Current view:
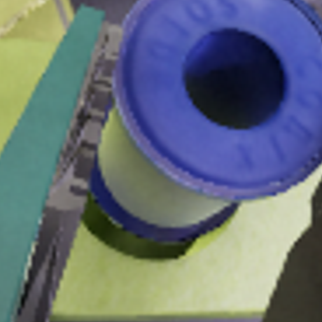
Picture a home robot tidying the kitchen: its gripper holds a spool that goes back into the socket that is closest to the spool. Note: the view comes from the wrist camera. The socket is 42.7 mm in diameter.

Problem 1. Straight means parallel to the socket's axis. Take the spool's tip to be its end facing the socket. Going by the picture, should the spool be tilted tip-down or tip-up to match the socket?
tip-down

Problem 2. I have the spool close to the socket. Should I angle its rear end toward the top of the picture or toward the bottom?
Top

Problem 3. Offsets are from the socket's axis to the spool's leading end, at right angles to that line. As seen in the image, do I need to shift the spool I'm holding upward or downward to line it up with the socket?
downward

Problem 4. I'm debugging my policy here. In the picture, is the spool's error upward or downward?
Upward

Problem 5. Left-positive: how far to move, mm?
2.4 mm

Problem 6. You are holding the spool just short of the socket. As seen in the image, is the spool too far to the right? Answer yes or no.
Yes
